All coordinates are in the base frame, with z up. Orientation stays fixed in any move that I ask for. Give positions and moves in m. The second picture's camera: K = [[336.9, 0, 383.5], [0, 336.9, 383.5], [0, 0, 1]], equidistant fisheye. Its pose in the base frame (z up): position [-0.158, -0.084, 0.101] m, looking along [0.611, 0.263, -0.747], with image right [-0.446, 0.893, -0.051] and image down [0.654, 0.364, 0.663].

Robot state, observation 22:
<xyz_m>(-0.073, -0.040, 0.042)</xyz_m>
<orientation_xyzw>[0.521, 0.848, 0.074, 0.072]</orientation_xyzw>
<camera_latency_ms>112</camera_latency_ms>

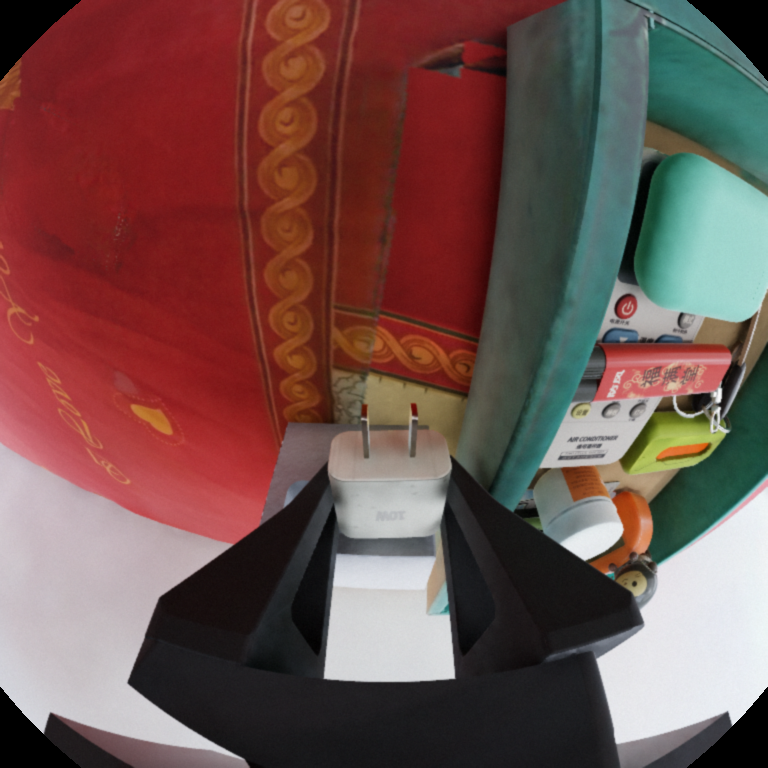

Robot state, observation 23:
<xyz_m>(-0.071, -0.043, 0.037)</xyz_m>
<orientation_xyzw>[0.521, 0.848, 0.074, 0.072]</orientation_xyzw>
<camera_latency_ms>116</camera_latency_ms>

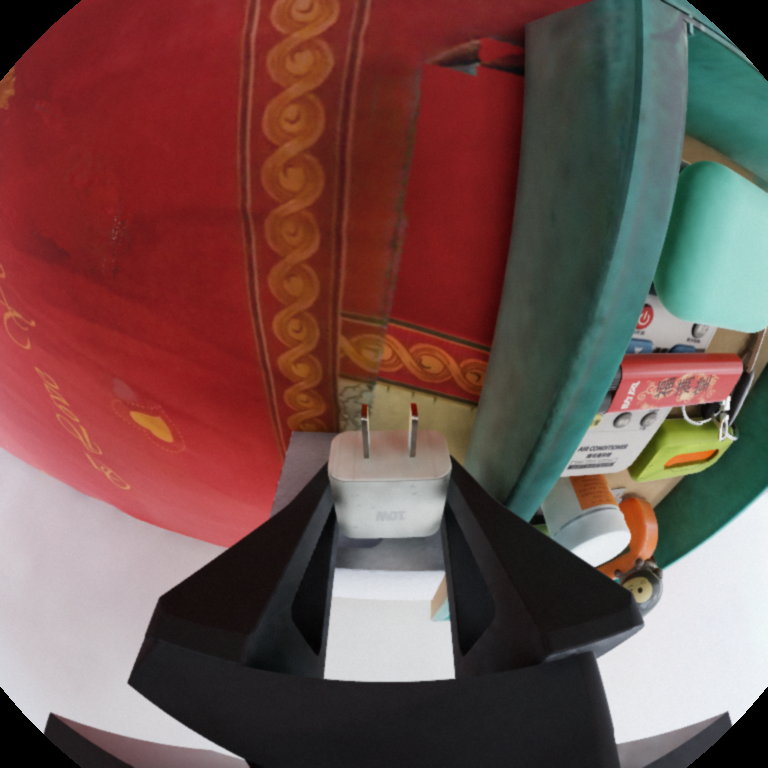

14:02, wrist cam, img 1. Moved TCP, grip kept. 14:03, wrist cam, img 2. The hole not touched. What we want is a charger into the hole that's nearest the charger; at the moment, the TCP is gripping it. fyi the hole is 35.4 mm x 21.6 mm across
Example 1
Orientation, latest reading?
[0.521, 0.848, 0.074, 0.072]
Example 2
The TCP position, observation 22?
(-0.073, -0.040, 0.042)
